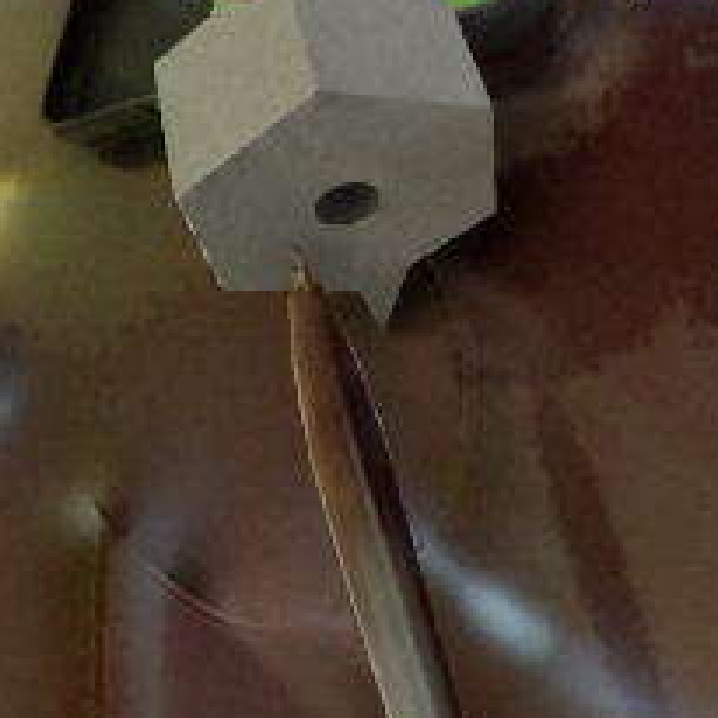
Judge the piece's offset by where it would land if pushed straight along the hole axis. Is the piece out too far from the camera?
Yes
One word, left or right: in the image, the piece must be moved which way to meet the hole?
right
